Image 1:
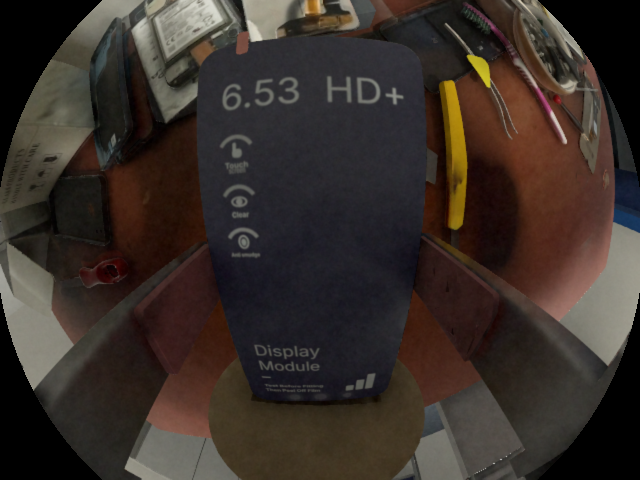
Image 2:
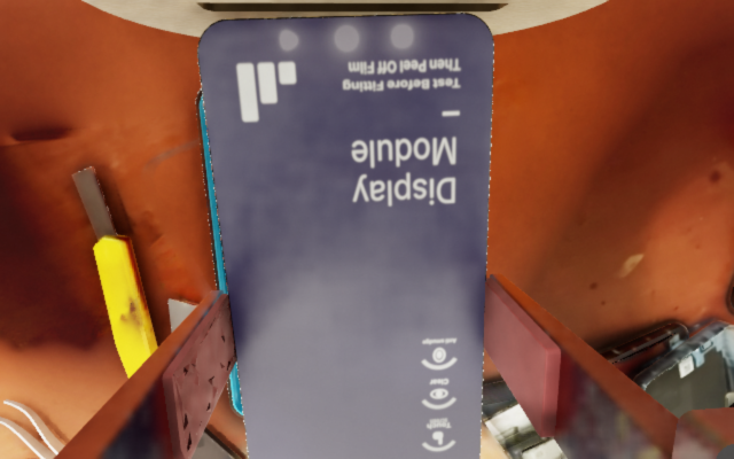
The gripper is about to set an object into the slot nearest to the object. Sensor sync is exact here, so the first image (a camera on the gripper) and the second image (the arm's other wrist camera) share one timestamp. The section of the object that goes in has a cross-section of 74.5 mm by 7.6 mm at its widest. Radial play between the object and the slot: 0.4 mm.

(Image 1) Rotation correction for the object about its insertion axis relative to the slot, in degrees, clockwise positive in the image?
+2
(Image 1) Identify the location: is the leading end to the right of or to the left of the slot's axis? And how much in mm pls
right, 2.4 mm
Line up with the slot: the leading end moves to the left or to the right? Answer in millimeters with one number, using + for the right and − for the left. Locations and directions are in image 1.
-2.4
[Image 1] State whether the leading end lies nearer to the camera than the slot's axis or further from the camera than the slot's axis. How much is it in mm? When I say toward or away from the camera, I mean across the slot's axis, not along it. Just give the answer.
further, 1.0 mm
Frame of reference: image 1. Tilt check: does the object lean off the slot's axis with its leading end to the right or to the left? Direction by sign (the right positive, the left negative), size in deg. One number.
1
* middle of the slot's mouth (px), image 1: [315, 399]
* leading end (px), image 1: [320, 396]
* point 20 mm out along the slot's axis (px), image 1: [315, 380]
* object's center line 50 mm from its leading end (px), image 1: [317, 336]
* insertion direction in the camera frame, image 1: [0.00, 0.95, 0.31]
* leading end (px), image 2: [346, 18]
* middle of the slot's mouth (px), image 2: [356, 7]
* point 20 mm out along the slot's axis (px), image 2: [358, 91]
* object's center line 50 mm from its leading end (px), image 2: [355, 212]
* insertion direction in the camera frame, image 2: [-0.02, -0.97, -0.25]
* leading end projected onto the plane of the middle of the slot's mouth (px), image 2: [346, 8]
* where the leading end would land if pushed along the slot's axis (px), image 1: [320, 398]
